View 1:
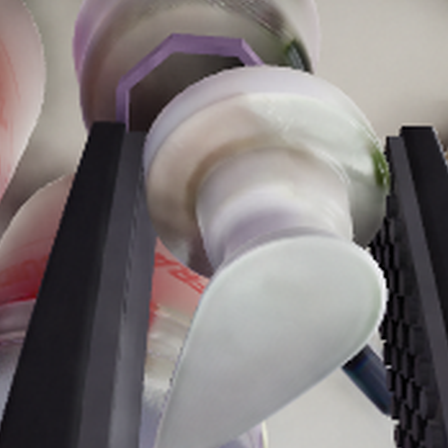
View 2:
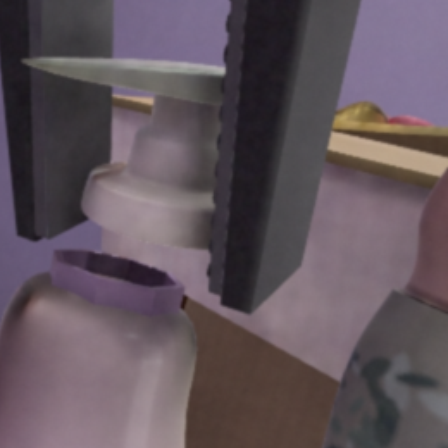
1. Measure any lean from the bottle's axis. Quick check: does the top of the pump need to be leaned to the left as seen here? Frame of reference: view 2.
No.

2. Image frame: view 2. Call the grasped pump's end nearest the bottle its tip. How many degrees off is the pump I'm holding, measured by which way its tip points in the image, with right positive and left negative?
5°

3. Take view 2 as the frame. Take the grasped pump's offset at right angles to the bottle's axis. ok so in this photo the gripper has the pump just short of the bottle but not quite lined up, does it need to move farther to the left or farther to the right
farther to the left

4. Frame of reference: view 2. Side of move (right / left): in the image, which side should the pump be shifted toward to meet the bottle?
Left

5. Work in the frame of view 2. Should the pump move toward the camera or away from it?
away

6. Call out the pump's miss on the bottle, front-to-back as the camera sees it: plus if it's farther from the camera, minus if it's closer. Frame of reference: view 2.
-5 mm

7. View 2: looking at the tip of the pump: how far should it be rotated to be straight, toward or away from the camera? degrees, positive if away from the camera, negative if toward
-10°
